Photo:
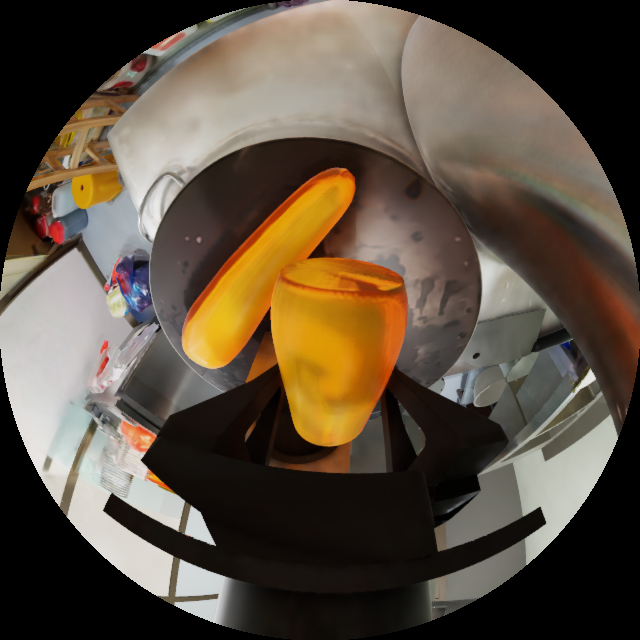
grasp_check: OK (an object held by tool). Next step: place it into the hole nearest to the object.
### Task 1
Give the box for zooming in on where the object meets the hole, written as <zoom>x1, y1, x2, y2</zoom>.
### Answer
<zoom>200, 200, 510, 510</zoom>
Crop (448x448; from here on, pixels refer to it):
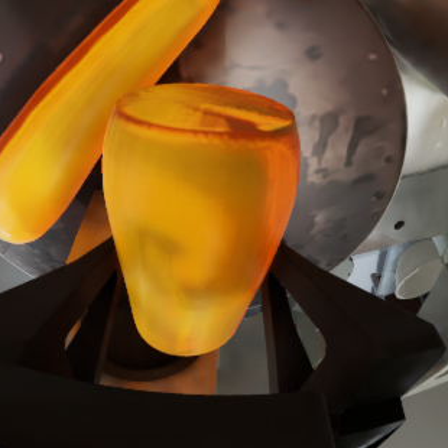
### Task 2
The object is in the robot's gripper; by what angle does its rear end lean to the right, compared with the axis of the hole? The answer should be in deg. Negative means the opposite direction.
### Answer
2
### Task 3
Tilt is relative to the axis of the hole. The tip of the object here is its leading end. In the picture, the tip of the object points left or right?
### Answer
left
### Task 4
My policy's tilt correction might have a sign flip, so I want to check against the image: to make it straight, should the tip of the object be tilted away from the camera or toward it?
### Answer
The tip should be tilted away from the camera.
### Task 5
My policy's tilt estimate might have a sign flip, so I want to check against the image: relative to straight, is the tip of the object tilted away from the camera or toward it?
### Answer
The tip is tilted toward the camera.
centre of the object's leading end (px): x=187, y=316
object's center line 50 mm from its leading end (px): x=197, y=229
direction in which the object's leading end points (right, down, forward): [-0.04, 0.87, 0.49]
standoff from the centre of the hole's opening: 12 mm
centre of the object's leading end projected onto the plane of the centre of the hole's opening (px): x=186, y=326
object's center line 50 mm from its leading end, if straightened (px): x=195, y=251
